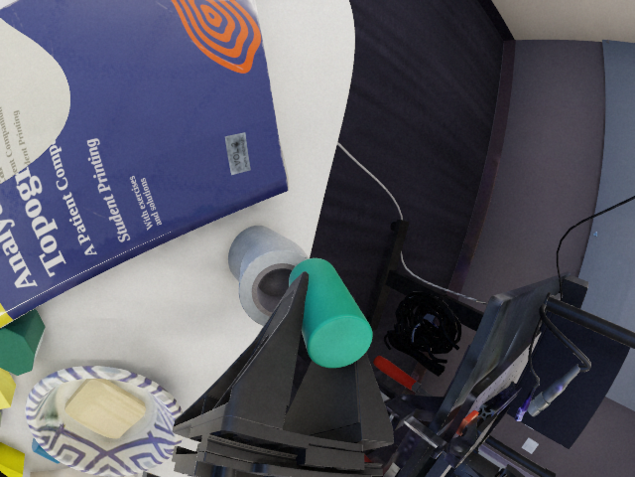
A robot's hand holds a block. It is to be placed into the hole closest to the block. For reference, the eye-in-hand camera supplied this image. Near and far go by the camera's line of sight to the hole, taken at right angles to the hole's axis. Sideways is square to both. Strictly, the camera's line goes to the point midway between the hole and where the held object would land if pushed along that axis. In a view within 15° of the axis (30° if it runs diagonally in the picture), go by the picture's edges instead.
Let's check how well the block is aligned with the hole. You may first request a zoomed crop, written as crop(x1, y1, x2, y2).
crop(210, 180, 380, 350)
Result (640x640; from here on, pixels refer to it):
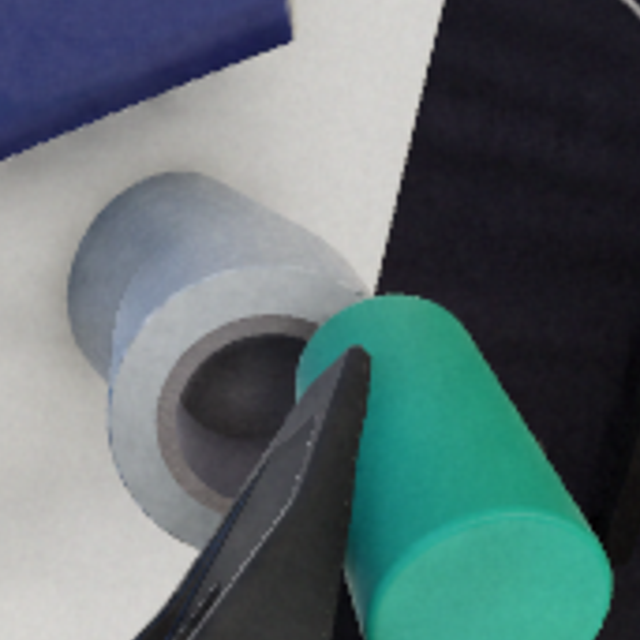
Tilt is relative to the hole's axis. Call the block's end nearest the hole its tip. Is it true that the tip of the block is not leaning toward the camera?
No
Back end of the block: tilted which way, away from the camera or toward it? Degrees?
Away from the camera, 7°
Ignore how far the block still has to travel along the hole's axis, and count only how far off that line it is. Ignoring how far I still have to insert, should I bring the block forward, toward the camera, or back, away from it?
I should bring it back.
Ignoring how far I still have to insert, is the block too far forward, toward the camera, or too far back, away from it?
It's too far forward.
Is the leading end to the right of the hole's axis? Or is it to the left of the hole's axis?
Right
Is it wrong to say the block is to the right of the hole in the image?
No
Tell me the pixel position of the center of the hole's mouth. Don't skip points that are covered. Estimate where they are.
(268, 421)
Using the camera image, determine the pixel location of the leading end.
(386, 377)
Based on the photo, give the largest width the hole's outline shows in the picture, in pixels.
185 px
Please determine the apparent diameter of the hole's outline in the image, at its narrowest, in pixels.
169 px
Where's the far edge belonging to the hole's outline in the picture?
(304, 497)
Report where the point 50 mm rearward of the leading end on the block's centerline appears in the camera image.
(471, 560)
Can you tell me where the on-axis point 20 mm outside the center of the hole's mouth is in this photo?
(282, 469)
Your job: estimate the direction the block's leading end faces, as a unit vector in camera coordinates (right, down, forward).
[-0.22, -0.32, 0.92]
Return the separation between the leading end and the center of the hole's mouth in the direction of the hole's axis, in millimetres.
10.9 mm
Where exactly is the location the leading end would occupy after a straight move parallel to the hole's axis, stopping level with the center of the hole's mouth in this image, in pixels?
(372, 356)
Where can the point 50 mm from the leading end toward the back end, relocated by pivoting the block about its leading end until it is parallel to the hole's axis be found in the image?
(474, 513)
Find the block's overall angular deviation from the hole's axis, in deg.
7 deg
